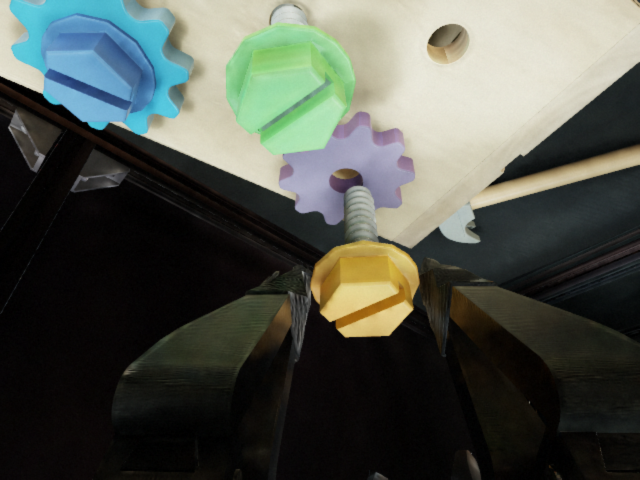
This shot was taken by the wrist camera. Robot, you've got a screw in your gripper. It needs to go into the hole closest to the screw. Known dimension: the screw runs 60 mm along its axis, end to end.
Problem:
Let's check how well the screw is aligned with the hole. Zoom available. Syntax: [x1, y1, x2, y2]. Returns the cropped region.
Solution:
[290, 150, 450, 310]
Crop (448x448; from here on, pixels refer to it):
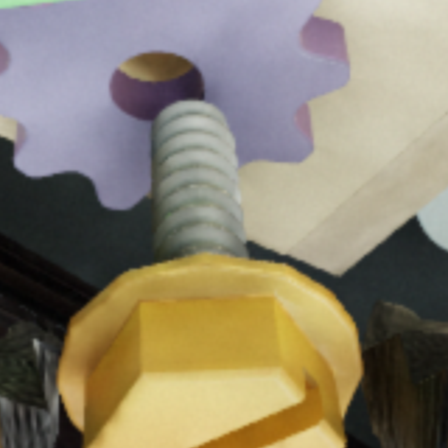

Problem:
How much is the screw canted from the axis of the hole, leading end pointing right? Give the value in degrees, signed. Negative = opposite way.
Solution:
-0.7

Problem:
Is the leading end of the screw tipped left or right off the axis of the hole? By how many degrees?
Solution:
left, 0.7°

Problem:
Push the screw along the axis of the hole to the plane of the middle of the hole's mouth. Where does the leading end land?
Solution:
(188, 105)

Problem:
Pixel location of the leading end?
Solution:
(189, 129)

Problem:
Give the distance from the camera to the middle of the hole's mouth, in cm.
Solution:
17.8 cm

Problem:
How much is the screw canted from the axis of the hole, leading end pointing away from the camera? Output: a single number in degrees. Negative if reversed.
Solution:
10.6

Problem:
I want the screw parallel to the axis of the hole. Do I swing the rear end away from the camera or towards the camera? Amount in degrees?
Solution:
away, 10.6°

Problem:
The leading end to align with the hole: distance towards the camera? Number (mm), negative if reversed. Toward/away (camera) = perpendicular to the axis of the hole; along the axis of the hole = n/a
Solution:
3.6

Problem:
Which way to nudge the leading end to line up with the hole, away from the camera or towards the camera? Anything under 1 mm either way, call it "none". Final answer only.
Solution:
towards

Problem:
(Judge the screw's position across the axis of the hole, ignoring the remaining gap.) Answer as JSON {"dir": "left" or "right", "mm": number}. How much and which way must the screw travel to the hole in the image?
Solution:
{"dir": "left", "mm": 4.4}

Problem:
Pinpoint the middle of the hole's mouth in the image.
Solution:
(156, 88)

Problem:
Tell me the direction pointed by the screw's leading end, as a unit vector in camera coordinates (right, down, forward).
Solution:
[0.03, -0.64, 0.77]

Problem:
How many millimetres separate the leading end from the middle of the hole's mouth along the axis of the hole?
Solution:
4.9 mm
